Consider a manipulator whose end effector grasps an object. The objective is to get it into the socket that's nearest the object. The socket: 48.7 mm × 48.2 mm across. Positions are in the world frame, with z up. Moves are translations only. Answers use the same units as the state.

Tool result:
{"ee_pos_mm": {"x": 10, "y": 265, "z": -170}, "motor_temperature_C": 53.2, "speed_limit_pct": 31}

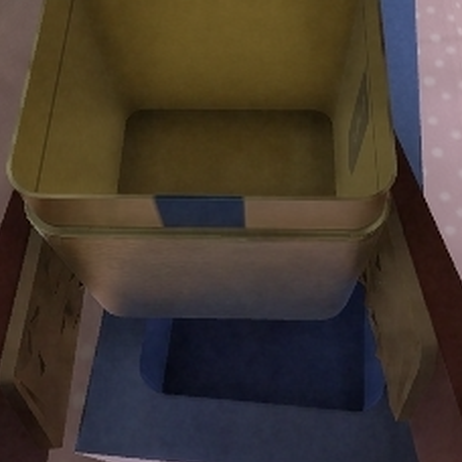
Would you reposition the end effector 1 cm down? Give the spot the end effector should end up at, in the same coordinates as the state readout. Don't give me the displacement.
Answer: {"x": 10, "y": 265, "z": -180}
